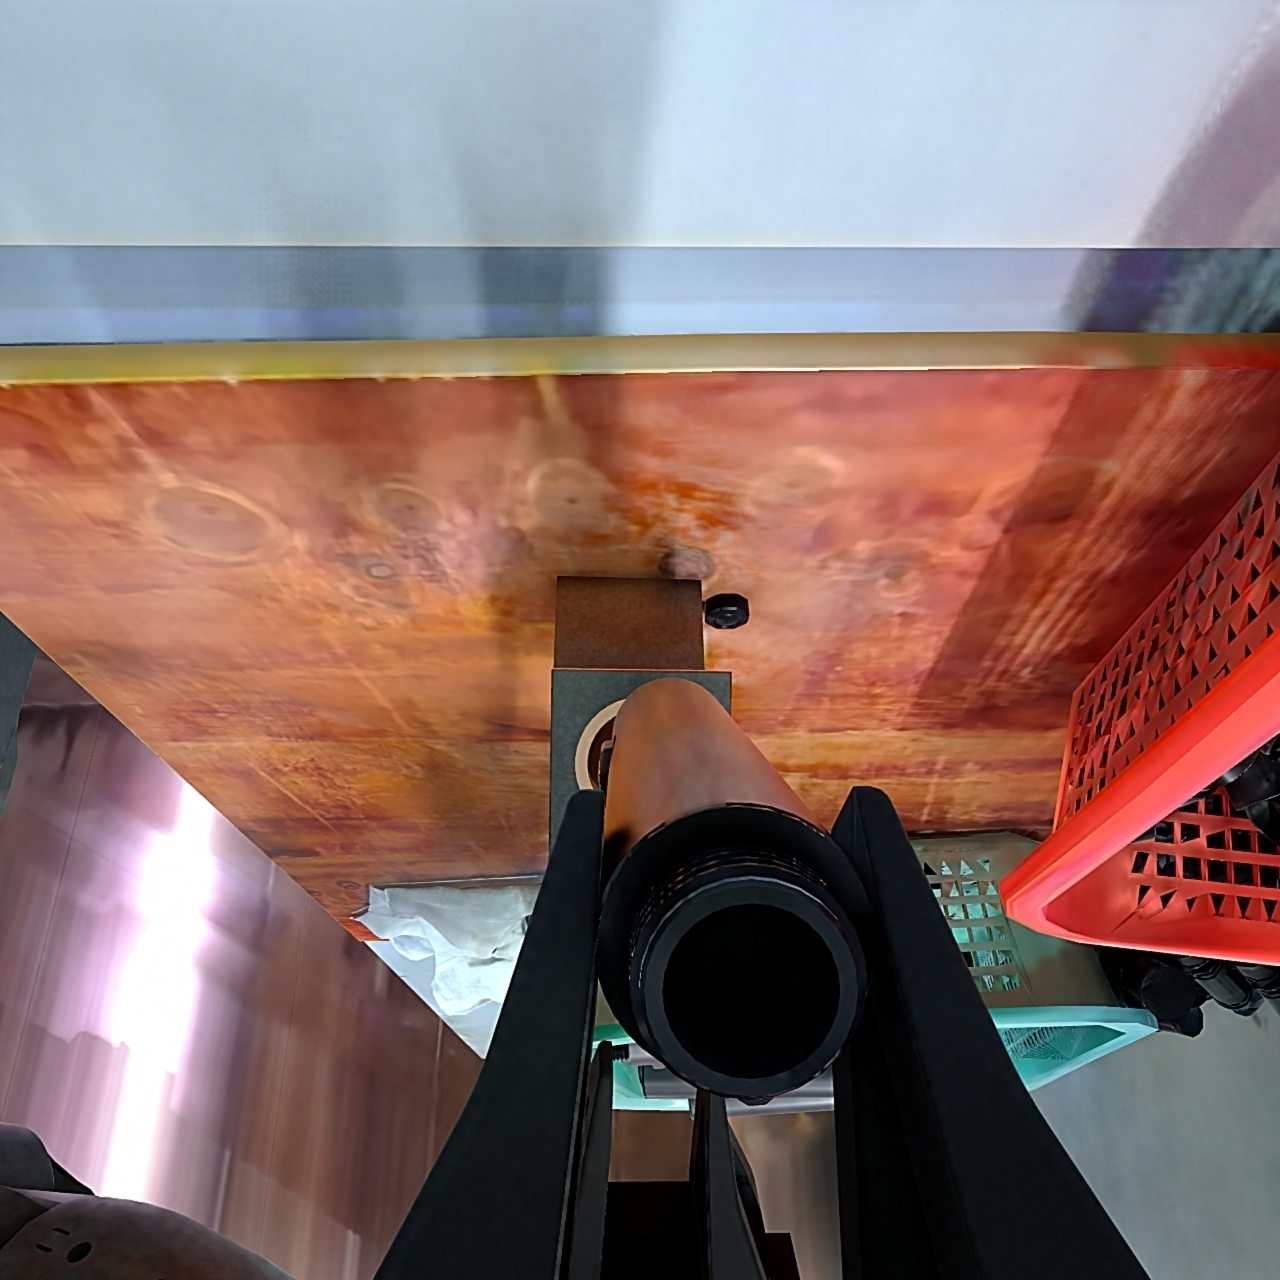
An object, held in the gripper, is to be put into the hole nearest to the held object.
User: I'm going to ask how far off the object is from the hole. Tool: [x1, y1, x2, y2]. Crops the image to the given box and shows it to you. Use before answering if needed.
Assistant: [540, 610, 810, 880]
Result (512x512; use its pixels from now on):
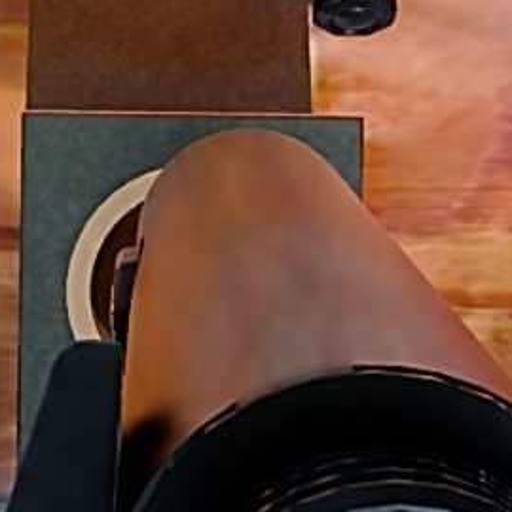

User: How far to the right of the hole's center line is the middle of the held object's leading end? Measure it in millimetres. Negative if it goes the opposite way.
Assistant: 4.1

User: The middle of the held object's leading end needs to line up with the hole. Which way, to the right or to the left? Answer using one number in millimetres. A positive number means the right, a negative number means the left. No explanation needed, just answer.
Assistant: -4.1

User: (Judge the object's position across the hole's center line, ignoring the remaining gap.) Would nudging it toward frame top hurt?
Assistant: Yes

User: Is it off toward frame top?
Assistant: Yes

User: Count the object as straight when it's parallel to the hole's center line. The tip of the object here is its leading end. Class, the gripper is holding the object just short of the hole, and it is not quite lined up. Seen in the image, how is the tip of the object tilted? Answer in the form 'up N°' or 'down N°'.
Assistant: up 4°

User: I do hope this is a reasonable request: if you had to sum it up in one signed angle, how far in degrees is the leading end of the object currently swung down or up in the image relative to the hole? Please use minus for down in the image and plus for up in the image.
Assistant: +4°

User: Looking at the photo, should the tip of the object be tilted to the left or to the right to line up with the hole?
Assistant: To the left.
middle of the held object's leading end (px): [247, 238]
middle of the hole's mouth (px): [193, 291]
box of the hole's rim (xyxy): [89, 187, 296, 395]
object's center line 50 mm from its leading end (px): [271, 312]
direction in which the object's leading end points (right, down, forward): [-0.01, -0.05, 1.00]
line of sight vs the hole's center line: 7°
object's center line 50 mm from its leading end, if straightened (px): [302, 276]
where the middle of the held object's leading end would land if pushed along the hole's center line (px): [225, 222]
